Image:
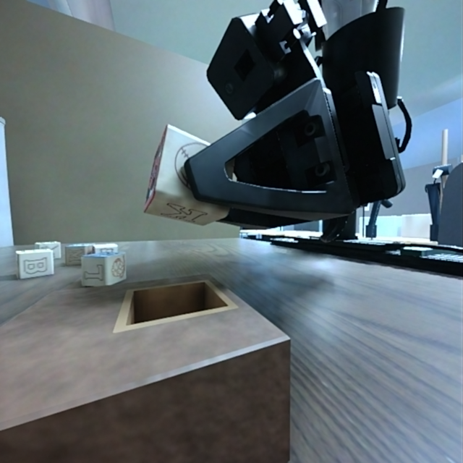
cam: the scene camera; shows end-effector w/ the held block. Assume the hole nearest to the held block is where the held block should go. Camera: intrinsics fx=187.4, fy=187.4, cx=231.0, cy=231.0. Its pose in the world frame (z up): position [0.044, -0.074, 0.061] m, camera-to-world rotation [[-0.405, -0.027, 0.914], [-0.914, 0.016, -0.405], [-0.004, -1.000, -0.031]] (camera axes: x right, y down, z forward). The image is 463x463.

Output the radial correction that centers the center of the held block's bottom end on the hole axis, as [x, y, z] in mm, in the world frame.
[-9.2, 4.7, 0.0]
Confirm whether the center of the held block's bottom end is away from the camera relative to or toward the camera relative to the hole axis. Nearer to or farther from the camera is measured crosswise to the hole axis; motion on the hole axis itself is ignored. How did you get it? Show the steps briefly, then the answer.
Bottom at (183, 215), hole at (176, 297)
Gap along the axis ≈ 33.2 mm
Pushed straight in, it lands at (184, 288)
Its miss has a component of 8.0 px away from the camera
Scale that way ≈ 0.82 px/mm
Offset = 8.0 / 0.82 = 9.8 mm
So: Away
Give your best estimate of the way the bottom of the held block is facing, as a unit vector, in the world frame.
[-0.18, 0.19, -0.97]
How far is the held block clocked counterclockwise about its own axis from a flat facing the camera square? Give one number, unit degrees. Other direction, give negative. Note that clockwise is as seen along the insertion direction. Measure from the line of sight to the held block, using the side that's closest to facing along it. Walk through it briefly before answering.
Across its bottom, its midline runs from (146, 206) to (213, 222)
Square to the camera, that would run from (146, 208) to (216, 220)
So it's rolled about 15° counterclockwise
So: 15
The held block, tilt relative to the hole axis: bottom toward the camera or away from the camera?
Toward
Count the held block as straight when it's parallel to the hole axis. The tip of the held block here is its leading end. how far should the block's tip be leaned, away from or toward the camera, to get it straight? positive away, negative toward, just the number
+12°
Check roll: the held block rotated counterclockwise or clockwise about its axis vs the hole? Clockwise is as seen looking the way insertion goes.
Counterclockwise
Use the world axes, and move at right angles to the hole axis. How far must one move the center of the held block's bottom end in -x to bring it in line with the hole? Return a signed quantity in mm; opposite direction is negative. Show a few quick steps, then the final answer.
Move right ≈ -3.3 mm, along [-0.15, -0.99, 0.00]
Move away from the camera ≈ -9.8 mm, along [0.99, -0.15, 0.00]
x: -3.3 × -0.15 + -9.8 × 0.99 = -9.2 mm
So: 9.2
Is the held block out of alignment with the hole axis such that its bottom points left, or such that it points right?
Left
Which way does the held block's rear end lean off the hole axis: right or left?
Right
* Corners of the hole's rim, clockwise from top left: (133, 290), (204, 281), (228, 306), (125, 326)
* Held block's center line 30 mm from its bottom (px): (192, 155)
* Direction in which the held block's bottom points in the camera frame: [-0.10, 0.97, -0.21]
